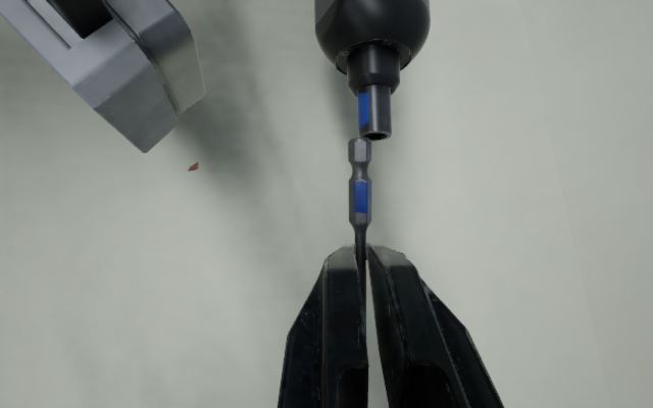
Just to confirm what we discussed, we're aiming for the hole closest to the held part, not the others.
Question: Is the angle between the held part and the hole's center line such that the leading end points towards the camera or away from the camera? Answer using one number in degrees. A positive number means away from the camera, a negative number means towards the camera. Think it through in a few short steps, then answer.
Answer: If it were straight, the held part would be seen about 74° from end-on
It's seen about 87° from end-on
Its tail end leans 87 - 74 = 13° away from the camera, so its leading end points towards the camera
Final answer: -13
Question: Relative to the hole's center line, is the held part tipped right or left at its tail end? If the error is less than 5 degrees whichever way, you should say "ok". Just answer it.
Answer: ok
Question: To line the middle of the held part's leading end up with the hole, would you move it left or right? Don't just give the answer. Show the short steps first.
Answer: Leading end at (359, 138), hole at (375, 136)
Gap along the axis ≈ 1.2 mm
Pushed straight in, it lands at (359, 134)
Its miss has a component of 15.5 px left
Scale that way ≈ 3.28 px/mm
Offset = 15.5 / 3.28 = 4.7 mm
Final answer: right
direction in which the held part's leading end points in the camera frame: [-0.02, -0.99, -0.14]
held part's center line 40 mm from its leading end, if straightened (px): (363, 272)
